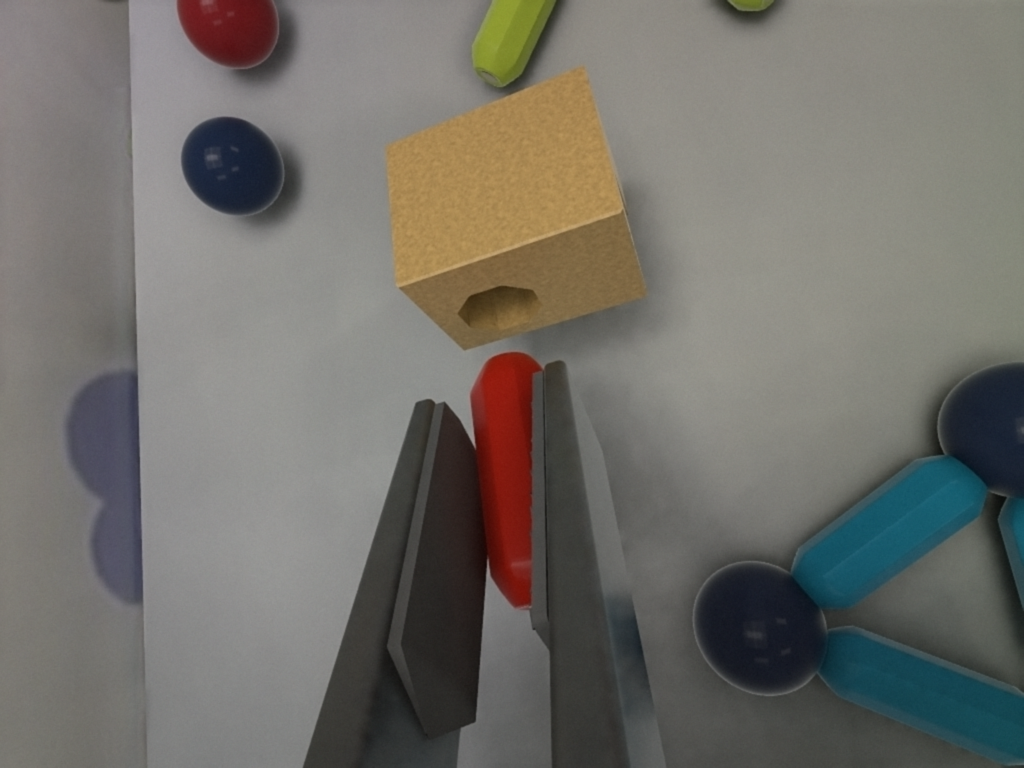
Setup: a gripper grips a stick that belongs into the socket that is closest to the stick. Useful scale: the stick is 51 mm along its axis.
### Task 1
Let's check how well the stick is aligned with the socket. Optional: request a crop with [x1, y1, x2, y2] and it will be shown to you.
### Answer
[290, 250, 680, 640]
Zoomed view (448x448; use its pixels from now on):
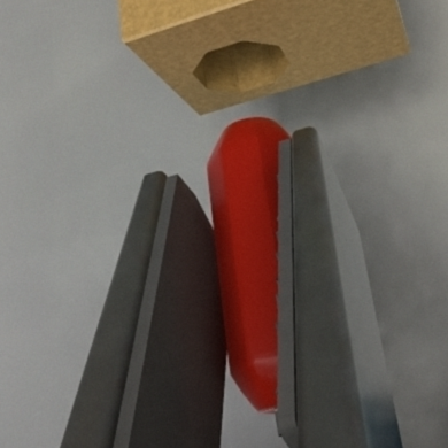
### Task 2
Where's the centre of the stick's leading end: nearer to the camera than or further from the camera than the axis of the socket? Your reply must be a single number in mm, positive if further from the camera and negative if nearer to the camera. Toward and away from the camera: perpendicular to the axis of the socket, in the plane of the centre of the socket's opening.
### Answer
0
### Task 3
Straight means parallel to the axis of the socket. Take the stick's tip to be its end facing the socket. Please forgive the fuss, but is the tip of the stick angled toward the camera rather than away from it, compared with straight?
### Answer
No
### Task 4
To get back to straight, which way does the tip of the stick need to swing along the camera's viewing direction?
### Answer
Toward the camera
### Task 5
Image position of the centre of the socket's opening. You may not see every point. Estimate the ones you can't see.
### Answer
(241, 68)
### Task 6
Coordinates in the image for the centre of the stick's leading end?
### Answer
(251, 131)
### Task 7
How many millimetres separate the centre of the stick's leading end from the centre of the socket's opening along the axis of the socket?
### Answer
14 mm
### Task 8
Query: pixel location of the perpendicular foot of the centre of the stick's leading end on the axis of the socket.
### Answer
(251, 131)
